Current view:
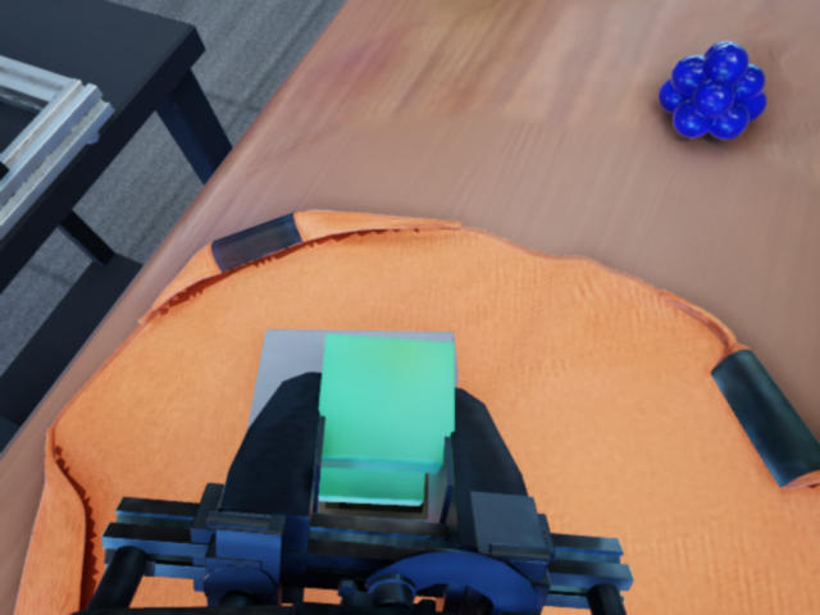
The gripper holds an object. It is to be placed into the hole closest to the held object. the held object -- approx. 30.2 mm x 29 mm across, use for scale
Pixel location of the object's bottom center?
(372, 455)

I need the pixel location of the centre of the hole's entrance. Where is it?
(377, 462)

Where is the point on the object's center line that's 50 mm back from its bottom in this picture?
(384, 409)

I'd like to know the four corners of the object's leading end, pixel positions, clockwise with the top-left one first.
(327, 407), (422, 413), (419, 506), (319, 501)

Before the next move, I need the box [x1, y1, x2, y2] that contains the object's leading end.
[319, 407, 422, 506]

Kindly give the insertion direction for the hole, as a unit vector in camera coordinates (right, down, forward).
[0.11, 0.45, 0.88]

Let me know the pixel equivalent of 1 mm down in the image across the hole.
3.1

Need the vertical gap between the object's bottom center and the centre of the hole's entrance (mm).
8.8 mm

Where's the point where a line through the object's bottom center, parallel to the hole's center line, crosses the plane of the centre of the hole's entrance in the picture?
(377, 462)

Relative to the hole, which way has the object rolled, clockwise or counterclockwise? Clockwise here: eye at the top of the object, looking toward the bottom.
Counterclockwise

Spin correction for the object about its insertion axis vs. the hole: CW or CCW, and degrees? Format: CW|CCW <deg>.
CW 2

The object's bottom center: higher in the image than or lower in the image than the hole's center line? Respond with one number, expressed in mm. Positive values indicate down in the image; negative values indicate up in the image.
-0.2

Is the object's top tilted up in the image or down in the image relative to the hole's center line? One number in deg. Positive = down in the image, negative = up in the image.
1

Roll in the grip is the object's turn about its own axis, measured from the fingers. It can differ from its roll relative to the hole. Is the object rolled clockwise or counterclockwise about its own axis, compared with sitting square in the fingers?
Counterclockwise
